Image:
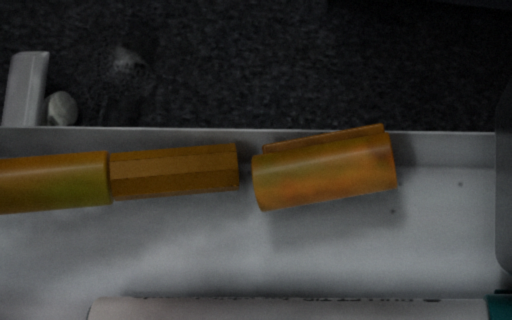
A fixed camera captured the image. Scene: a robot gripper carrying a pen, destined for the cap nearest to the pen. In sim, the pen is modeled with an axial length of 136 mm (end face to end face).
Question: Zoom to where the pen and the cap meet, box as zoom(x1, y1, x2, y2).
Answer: zoom(110, 60, 360, 310)
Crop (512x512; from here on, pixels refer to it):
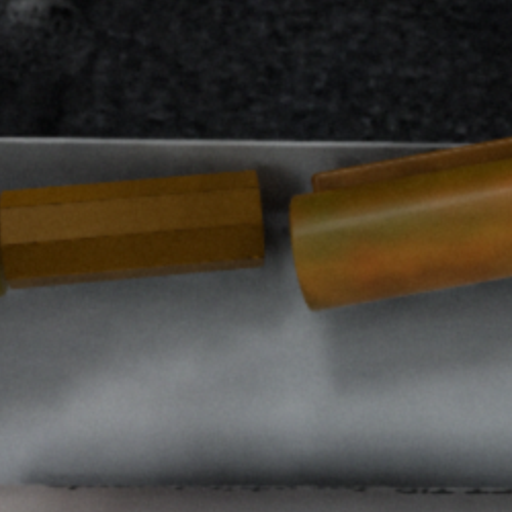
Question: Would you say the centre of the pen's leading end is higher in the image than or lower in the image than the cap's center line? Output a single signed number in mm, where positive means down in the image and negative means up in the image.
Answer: -5.9
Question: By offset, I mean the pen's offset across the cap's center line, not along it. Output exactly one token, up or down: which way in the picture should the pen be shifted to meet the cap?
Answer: down
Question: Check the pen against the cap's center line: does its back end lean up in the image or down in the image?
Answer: up
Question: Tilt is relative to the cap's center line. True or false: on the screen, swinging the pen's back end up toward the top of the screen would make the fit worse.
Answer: True
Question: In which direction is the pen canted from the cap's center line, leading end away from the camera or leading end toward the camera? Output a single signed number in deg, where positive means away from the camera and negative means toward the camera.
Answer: 15
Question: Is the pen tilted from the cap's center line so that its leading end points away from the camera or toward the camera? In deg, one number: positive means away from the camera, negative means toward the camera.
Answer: 15
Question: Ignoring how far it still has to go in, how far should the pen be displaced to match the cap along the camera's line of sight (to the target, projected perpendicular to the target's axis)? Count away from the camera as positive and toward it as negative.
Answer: -4.1 mm
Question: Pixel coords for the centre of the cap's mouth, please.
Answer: [302, 254]
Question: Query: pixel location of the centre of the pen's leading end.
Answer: [259, 218]
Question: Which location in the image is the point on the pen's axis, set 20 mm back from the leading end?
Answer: [117, 230]
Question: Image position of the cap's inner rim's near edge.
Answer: [293, 256]
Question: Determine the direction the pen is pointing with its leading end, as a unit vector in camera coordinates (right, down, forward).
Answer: [0.99, -0.08, 0.09]
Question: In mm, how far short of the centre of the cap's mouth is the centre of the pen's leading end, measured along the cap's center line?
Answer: 6.0 mm
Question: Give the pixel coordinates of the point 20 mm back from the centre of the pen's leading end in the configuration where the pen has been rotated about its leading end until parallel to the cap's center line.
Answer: [125, 241]
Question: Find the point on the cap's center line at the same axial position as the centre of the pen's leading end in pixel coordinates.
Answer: [260, 260]
